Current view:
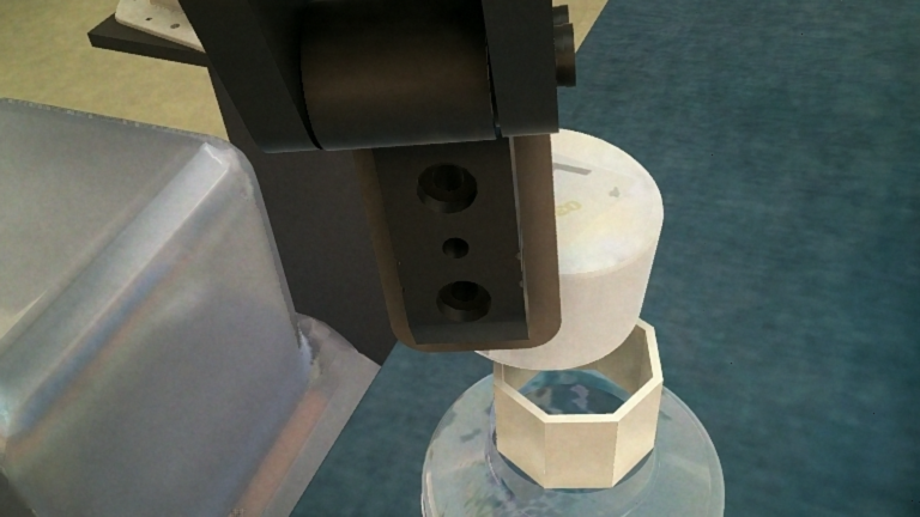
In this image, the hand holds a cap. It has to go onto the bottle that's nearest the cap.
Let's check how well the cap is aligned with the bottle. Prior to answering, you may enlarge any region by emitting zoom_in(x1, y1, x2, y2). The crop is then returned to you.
zoom_in(350, 57, 810, 517)
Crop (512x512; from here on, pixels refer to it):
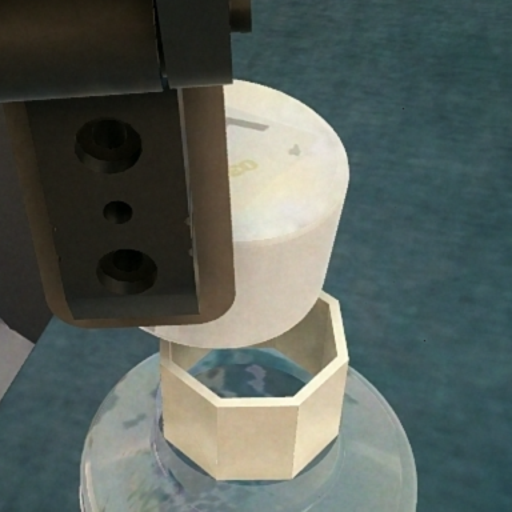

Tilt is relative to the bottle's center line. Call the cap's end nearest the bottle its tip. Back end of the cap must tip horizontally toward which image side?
Left

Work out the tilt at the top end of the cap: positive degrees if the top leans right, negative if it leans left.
+6°

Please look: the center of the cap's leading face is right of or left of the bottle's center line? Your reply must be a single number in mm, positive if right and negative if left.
-6.2

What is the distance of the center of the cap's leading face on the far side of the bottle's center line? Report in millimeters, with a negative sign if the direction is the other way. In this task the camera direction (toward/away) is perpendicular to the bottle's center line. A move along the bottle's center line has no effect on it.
8.3

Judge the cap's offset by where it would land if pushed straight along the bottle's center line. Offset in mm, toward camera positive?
-8.3 mm

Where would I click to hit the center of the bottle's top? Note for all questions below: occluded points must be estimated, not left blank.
[251, 331]

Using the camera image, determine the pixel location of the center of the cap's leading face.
[206, 264]

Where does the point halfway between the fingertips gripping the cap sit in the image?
[145, 168]

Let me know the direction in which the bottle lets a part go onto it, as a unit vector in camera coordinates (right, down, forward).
[0.07, 0.73, 0.68]

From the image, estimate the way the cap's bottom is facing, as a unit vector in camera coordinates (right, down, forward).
[-0.03, 0.72, 0.69]

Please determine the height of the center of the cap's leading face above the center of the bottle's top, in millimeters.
5.0 mm

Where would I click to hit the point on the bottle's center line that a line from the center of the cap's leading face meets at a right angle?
[251, 307]

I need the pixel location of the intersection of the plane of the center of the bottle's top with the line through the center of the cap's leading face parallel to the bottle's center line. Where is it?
[207, 287]
